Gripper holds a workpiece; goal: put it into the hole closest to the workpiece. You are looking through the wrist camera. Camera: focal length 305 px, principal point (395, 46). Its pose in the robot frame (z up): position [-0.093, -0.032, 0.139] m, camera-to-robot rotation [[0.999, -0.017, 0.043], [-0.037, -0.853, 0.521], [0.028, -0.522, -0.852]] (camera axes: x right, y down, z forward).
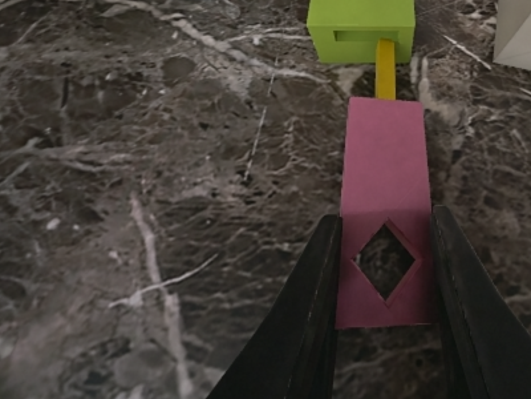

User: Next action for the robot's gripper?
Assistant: Swing the workpiece's rear end 6° further from the camera, pivoting on its leading end. Roll it 11° anticlockwise, as seen from its rear end. Shift the workpiece 0.8 cm to the left and 0.2 cm nearer to the camera. Then slide it straight in.

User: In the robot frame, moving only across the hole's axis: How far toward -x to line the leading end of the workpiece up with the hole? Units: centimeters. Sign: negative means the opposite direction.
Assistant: 0.8

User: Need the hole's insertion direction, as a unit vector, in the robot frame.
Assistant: [0.02, 1.00, 0.00]

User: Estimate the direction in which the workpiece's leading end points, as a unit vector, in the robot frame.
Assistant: [0.02, 0.99, -0.10]

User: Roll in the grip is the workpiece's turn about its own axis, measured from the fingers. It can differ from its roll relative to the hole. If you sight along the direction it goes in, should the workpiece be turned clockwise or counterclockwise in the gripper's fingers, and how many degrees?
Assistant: Counterclockwise, 12 degrees

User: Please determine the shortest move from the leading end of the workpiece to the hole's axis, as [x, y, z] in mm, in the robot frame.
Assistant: [-8.0, 0.2, 2.6]

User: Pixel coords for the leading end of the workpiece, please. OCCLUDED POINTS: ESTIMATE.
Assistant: (385, 41)

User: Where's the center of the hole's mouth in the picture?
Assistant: (366, 36)

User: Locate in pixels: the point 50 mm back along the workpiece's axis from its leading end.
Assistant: (385, 152)

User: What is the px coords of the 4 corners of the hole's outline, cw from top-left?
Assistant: (332, 30), (399, 30), (398, 41), (335, 41)

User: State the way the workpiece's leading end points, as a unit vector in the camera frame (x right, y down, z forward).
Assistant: [-0.02, -0.80, 0.61]

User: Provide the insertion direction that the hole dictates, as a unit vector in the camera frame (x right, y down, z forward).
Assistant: [-0.02, -0.85, 0.52]

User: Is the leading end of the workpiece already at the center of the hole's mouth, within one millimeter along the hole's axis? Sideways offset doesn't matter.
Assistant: yes

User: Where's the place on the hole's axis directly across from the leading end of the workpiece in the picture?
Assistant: (366, 37)

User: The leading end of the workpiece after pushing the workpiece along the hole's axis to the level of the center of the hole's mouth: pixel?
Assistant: (385, 39)
